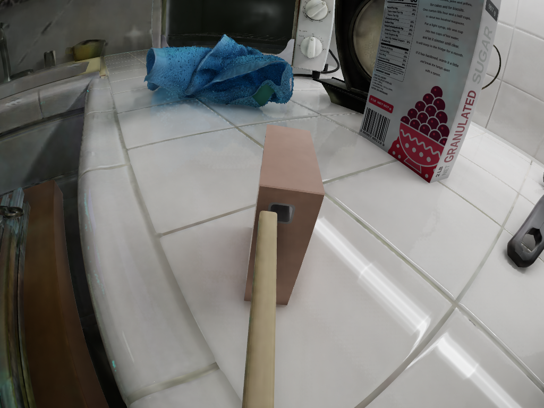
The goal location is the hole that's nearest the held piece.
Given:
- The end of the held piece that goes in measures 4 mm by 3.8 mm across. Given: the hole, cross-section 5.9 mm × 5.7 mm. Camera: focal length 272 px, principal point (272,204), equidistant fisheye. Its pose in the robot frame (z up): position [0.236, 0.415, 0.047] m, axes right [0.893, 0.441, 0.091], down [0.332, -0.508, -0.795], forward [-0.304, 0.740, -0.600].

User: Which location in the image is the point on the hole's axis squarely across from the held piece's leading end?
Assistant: (280,244)

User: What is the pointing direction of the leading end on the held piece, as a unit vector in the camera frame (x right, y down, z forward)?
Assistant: [0.02, -0.61, 0.79]

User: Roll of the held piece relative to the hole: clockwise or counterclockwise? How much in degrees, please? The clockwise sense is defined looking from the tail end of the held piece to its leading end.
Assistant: 0 degrees

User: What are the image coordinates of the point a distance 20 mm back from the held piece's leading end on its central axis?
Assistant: (263,294)

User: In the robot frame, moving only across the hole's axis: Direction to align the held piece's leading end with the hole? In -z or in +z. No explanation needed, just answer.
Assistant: -z

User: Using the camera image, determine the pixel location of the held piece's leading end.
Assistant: (267,217)

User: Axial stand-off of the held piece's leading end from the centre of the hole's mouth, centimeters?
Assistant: 1.2 cm

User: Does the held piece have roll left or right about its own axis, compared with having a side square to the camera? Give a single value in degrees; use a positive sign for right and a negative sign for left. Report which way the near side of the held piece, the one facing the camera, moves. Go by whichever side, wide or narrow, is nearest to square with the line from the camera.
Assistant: 6

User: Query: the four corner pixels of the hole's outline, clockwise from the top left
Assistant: (271,203), (293,206), (289,222), (268,219)

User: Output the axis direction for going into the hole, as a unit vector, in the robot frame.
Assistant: [-0.42, 0.91, 0.00]

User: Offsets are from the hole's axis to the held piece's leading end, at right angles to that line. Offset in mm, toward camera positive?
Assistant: 8 mm

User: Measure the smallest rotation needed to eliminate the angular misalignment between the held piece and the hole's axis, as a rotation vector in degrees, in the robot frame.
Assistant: [-1, 0, 0]

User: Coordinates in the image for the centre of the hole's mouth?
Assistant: (280,213)

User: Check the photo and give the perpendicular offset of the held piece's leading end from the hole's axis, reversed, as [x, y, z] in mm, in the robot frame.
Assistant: [3.4, 1.6, -8.0]

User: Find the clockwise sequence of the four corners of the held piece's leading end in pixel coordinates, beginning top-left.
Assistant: (260,210), (277,212), (274,224), (258,222)

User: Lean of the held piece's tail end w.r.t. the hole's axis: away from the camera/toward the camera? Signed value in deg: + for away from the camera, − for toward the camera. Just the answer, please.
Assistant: 1

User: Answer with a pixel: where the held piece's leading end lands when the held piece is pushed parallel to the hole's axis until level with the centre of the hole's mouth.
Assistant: (269,187)
